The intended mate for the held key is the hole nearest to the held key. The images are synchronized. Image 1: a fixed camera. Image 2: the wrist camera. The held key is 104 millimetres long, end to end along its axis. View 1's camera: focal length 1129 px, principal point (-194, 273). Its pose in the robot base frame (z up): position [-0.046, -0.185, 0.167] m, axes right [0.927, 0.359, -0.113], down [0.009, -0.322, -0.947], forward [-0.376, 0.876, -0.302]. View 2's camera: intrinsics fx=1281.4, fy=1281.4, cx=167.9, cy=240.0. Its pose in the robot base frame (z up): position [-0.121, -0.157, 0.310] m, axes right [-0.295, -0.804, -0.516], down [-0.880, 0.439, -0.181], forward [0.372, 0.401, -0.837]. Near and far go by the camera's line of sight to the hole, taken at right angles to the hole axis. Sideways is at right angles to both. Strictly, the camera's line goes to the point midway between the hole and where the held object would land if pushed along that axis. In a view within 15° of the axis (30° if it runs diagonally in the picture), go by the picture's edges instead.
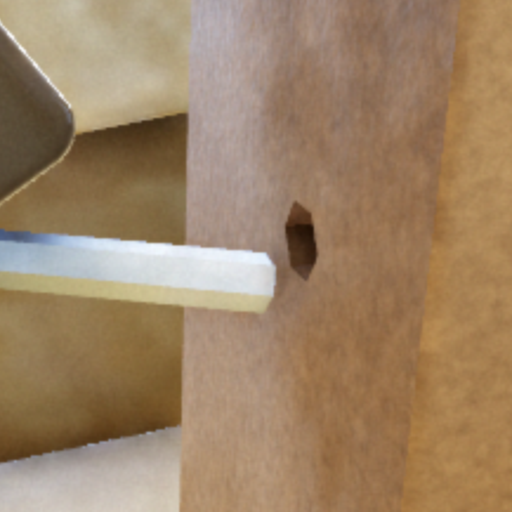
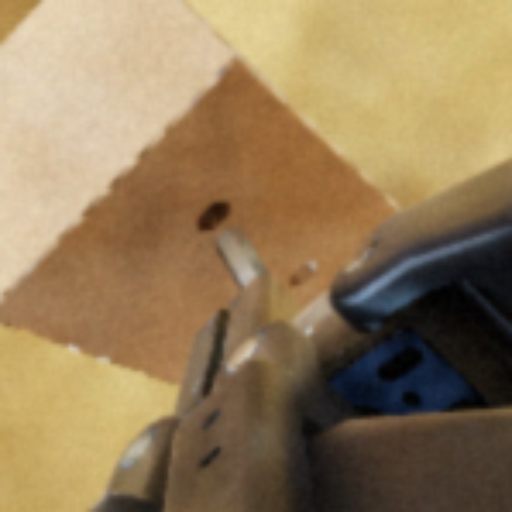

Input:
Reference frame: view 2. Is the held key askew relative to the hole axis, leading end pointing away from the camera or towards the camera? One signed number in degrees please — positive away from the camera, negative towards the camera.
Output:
8
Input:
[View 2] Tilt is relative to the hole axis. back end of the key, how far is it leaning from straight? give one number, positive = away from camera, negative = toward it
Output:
-8°
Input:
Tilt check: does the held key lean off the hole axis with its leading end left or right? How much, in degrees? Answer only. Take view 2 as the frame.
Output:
Right, 8°
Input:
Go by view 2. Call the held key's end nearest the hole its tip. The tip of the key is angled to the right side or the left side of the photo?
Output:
It is angled to the right side.
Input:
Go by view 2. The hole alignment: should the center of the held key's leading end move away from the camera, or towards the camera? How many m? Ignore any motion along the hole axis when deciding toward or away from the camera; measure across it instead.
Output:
Towards, 0.004 m
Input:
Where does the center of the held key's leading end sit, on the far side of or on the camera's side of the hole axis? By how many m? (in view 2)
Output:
Far side, 0.004 m
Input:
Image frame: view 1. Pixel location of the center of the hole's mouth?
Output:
(300, 241)
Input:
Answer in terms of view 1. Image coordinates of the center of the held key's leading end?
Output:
(266, 283)
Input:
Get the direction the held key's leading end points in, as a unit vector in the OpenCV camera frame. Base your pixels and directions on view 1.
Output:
[0.99, 0.09, -0.09]
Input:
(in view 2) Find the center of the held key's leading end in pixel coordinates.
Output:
(227, 237)
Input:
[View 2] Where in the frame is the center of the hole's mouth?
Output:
(213, 216)
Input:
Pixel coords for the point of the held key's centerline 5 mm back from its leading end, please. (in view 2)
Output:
(240, 259)
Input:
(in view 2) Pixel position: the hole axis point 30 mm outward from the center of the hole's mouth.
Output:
(329, 349)
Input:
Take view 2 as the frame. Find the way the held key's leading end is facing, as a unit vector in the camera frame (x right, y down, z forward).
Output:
[-0.39, -0.70, 0.60]
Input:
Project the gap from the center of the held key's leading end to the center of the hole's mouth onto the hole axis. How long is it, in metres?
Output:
0.002 m
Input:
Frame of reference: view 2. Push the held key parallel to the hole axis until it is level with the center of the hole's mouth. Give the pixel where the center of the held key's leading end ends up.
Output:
(219, 228)
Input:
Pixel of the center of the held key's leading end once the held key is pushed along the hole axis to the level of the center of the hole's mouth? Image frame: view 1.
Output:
(292, 280)
